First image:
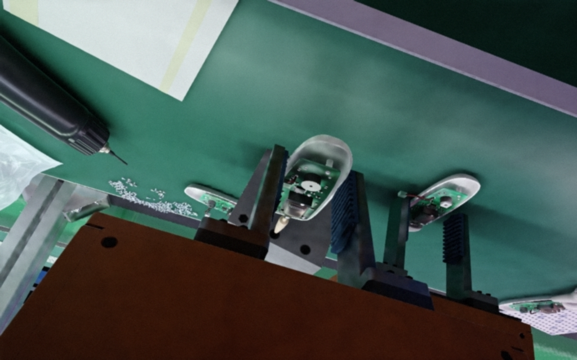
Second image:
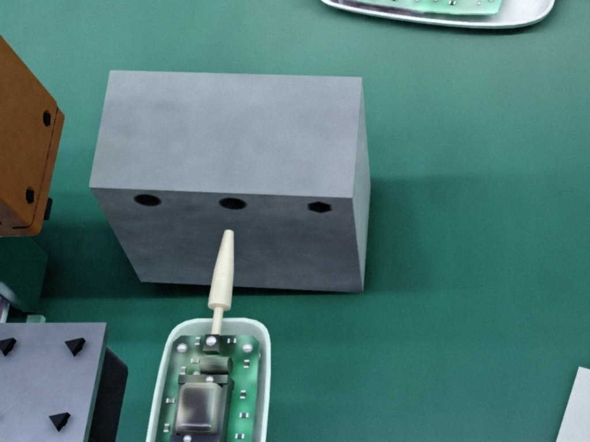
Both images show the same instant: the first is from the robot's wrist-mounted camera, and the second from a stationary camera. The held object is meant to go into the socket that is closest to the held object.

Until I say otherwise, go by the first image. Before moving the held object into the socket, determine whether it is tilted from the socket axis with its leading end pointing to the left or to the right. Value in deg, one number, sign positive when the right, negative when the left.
0

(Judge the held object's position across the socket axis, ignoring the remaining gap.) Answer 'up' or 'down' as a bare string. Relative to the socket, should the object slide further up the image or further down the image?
up

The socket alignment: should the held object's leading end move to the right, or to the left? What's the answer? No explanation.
right

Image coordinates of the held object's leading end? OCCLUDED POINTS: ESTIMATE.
[276, 231]

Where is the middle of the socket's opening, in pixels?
[274, 234]

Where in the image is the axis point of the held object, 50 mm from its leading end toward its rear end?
[293, 205]

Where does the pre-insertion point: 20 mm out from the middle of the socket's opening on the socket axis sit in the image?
[280, 225]

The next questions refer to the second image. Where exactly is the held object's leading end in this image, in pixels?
[229, 231]

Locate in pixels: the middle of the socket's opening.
[232, 203]

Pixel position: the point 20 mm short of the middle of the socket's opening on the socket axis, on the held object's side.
[225, 263]

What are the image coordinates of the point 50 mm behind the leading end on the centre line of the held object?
[208, 390]

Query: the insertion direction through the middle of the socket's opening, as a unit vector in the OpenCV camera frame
[0.09, -0.90, 0.42]

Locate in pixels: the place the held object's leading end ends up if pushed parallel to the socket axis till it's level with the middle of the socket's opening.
[232, 201]

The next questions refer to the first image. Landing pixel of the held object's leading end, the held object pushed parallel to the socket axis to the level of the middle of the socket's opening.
[273, 236]
